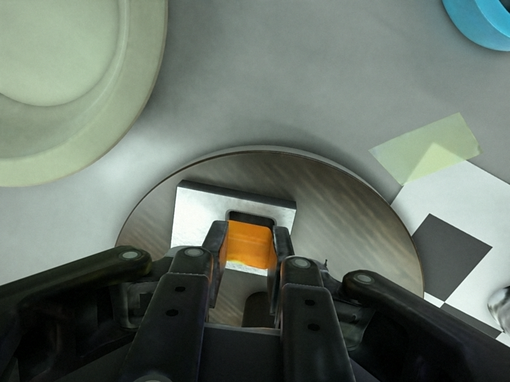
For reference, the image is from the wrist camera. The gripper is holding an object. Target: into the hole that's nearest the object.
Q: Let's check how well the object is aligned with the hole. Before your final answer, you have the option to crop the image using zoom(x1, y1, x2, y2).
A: zoom(200, 180, 300, 280)
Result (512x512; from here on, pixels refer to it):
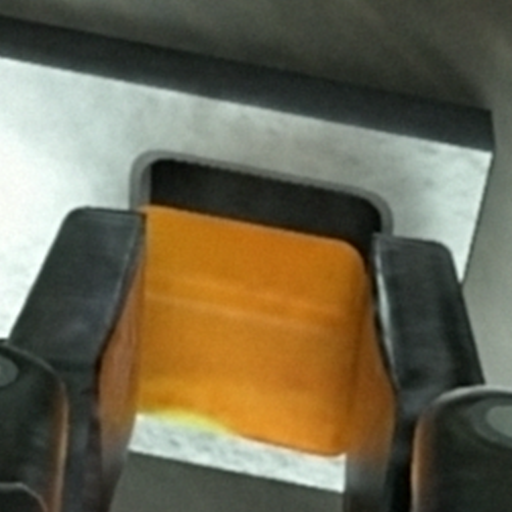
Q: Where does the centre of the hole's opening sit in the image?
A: [257, 263]
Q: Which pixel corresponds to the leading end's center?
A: [246, 290]
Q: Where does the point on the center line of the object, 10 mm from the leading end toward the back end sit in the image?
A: [230, 357]
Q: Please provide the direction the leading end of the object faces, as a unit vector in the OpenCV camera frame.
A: [0.12, -0.45, 0.89]
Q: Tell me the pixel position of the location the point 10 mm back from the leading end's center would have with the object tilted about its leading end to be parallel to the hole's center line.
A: [235, 342]
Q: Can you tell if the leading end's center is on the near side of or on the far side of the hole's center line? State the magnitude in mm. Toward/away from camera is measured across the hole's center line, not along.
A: Far side, 0.5 mm
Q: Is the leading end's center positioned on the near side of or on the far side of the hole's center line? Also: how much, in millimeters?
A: Far side, 0.5 mm
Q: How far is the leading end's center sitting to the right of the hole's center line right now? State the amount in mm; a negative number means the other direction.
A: -0.5
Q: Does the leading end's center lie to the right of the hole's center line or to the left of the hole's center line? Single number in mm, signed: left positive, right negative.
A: 0.5
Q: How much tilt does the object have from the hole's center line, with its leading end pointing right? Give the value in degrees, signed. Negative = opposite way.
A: 1
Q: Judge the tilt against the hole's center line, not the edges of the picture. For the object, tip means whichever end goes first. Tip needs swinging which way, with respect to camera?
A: Away from the camera.
